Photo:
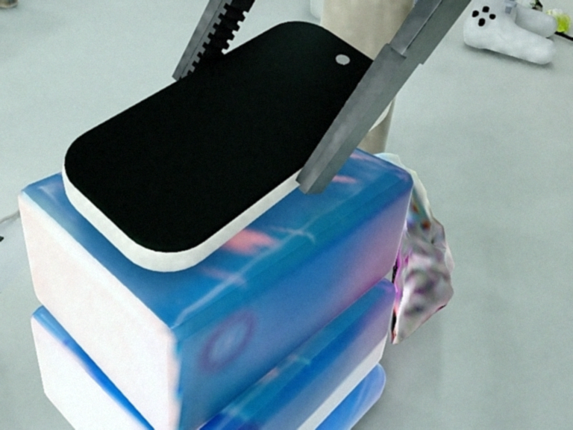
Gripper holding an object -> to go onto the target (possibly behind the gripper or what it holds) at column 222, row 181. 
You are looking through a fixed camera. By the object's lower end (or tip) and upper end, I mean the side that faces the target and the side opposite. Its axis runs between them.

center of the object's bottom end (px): (241, 141)
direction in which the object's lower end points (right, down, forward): [-0.13, 0.60, 0.79]
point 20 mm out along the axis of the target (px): (224, 135)
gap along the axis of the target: 20.2 mm
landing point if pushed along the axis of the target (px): (239, 187)

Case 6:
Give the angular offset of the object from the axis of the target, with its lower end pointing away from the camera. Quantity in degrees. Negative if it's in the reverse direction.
18

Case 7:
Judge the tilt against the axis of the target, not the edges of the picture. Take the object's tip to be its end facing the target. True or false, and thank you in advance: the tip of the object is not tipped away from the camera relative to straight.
False

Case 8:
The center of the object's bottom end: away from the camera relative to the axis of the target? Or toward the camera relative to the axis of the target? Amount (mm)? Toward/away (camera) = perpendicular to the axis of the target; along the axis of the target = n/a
toward, 4.0 mm

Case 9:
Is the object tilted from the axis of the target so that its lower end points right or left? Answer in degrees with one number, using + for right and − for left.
-2

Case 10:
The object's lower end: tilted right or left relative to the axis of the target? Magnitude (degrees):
left, 2°

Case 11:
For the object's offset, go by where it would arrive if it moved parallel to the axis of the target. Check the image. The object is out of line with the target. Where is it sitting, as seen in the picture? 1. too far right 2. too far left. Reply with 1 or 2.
1

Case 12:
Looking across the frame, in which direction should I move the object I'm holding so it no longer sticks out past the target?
To the left.
